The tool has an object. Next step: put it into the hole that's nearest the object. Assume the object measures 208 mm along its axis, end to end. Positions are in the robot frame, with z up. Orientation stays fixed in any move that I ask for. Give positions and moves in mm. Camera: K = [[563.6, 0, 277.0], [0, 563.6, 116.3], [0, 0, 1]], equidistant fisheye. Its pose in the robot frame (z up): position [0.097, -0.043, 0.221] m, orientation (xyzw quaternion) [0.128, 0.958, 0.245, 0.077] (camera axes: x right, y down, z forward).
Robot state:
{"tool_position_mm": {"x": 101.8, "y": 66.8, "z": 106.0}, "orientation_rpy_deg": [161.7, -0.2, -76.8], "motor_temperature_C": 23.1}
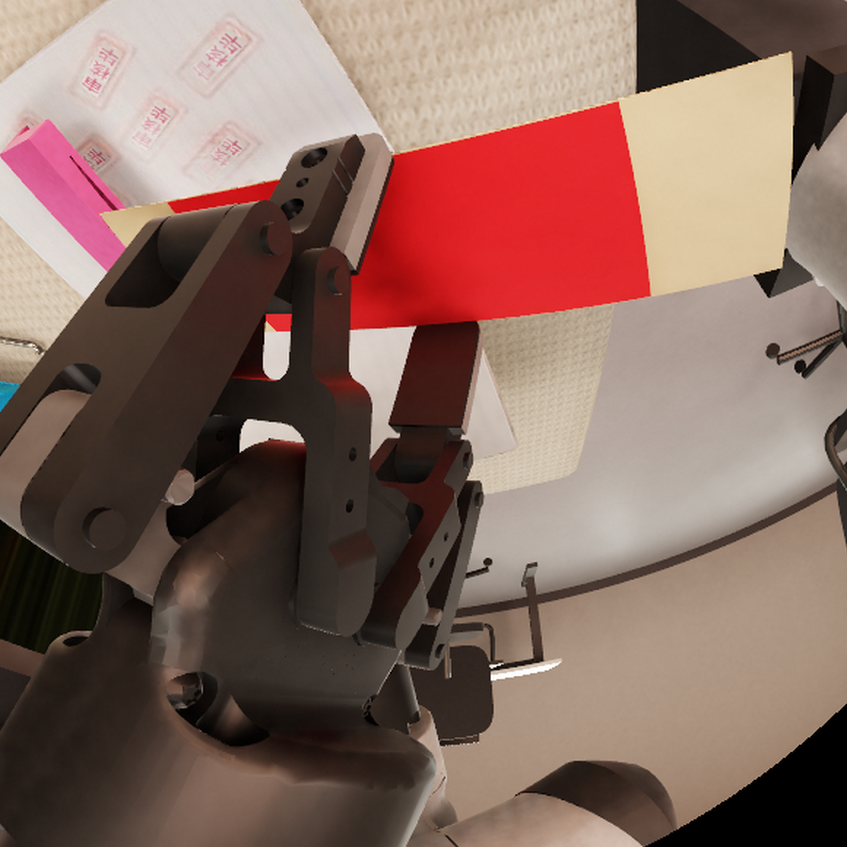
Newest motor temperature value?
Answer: 23.1 C
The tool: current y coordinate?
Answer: 66.8
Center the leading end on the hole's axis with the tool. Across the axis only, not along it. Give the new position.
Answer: {"x": 95.9, "y": 51.4, "z": 79.4}
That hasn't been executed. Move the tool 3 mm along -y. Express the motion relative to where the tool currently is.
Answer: {"x": 0.0, "y": -3.0, "z": 0.0}
